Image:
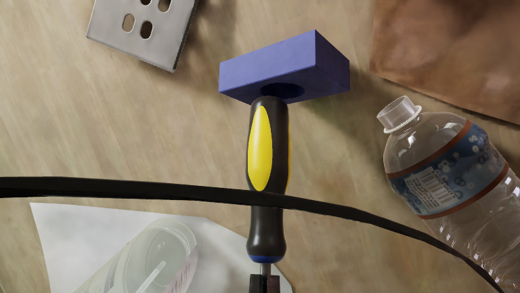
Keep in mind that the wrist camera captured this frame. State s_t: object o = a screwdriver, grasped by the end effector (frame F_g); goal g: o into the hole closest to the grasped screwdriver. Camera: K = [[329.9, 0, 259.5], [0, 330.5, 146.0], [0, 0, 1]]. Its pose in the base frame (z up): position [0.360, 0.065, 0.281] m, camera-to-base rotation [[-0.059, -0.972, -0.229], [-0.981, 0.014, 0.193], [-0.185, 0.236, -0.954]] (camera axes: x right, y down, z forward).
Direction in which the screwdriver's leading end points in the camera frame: [0.03, -0.97, 0.26]

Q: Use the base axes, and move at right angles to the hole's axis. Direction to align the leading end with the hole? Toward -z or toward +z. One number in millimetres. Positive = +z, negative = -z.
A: 0.4
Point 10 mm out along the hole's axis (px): (281, 106)

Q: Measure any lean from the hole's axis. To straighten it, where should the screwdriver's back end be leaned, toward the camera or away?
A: It should be leaned away from the camera.

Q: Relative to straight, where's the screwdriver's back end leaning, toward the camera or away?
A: It's leaning toward the camera.
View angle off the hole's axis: 69°

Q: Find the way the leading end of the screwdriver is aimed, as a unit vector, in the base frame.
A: [0.88, 0.01, -0.48]
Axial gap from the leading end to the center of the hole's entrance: 4.7 mm

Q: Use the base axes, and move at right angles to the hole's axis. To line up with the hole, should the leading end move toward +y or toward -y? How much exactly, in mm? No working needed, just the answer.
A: 8.2 mm -y
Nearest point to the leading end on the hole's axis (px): (282, 98)
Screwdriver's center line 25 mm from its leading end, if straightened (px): (268, 137)
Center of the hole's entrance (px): (282, 91)
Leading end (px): (269, 99)

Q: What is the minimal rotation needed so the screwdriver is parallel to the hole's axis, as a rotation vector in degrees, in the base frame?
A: [0, -4, 0]
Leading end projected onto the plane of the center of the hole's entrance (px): (269, 92)
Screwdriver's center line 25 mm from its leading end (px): (268, 136)
